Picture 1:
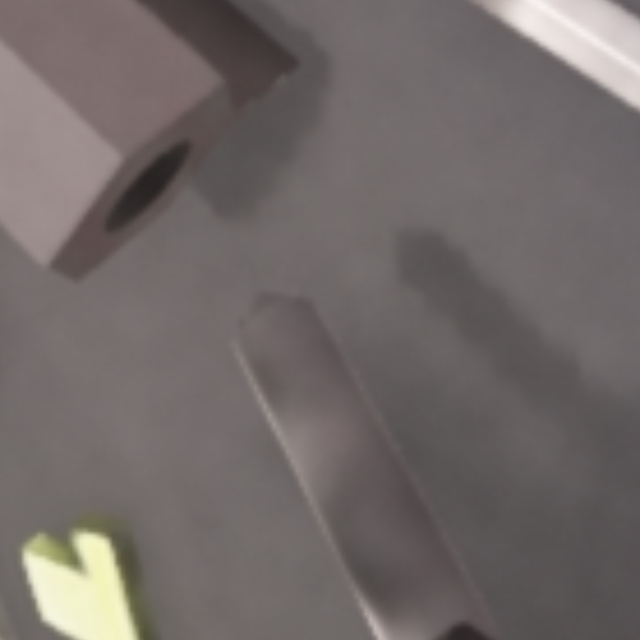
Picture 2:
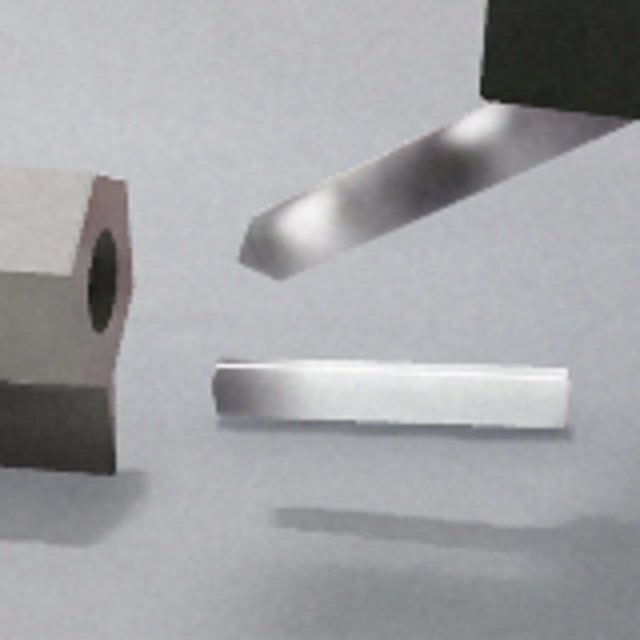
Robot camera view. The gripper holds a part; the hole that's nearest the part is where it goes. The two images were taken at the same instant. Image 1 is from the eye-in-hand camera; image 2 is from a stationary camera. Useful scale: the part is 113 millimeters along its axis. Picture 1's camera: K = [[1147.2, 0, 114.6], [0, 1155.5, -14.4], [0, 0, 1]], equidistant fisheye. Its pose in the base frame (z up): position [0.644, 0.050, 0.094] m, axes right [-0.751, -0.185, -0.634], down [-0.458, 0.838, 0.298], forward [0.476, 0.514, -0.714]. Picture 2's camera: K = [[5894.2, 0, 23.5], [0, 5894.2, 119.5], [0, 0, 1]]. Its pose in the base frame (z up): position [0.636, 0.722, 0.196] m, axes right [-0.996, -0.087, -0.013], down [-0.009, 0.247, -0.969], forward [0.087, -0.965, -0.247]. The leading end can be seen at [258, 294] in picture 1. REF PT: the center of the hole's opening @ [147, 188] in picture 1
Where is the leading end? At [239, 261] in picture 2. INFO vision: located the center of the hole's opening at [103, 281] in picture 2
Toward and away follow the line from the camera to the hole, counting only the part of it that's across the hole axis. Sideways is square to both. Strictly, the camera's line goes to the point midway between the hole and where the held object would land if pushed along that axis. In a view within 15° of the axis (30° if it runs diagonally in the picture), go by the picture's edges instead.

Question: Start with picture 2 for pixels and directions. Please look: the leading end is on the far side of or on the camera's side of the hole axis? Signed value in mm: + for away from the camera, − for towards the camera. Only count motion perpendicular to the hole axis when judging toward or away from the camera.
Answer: 1.7
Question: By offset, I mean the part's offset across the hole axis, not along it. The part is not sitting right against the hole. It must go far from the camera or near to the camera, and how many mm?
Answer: Near to the camera, by 1.7 mm.
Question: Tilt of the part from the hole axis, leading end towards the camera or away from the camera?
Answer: away
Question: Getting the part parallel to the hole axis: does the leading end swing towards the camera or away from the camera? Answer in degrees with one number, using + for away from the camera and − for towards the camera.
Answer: -5
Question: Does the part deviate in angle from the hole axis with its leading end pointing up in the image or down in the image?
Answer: down
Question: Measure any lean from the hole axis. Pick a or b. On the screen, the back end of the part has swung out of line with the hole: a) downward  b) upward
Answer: b
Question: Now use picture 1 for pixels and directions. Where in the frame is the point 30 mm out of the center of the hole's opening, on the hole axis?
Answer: [390, 414]
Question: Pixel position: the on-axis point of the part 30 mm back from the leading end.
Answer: [420, 602]
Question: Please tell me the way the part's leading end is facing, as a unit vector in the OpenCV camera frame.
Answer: [-0.35, -0.64, 0.69]
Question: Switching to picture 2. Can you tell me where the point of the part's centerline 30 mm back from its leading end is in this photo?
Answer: [489, 146]
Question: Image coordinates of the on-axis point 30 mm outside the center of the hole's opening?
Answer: [377, 300]
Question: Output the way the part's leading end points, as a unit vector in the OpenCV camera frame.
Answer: [-0.86, 0.41, 0.31]
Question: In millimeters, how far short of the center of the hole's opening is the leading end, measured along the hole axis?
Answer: 14.4 mm
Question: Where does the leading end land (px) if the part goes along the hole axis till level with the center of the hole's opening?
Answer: [109, 252]
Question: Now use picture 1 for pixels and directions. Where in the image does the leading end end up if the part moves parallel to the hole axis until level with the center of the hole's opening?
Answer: [140, 182]
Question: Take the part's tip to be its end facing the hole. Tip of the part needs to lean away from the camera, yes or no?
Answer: No
